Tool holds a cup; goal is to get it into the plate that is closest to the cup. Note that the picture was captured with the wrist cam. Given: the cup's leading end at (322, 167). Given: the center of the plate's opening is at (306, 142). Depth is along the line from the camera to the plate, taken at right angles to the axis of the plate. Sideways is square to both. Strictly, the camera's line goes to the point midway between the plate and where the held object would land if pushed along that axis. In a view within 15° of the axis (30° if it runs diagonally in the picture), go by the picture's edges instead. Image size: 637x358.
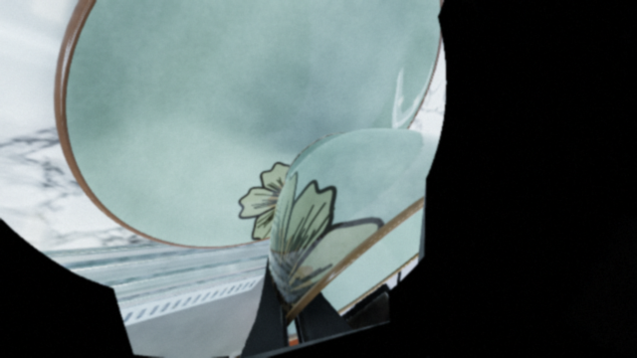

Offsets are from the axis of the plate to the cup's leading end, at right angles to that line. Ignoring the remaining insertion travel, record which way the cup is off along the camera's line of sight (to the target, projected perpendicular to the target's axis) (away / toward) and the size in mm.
Away, 11.6 mm
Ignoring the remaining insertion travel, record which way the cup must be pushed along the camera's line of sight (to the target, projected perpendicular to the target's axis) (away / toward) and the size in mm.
Toward, 11.6 mm
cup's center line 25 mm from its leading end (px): (346, 197)
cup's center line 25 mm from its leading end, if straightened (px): (346, 197)
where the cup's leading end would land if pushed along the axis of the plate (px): (311, 153)
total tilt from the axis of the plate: 1°
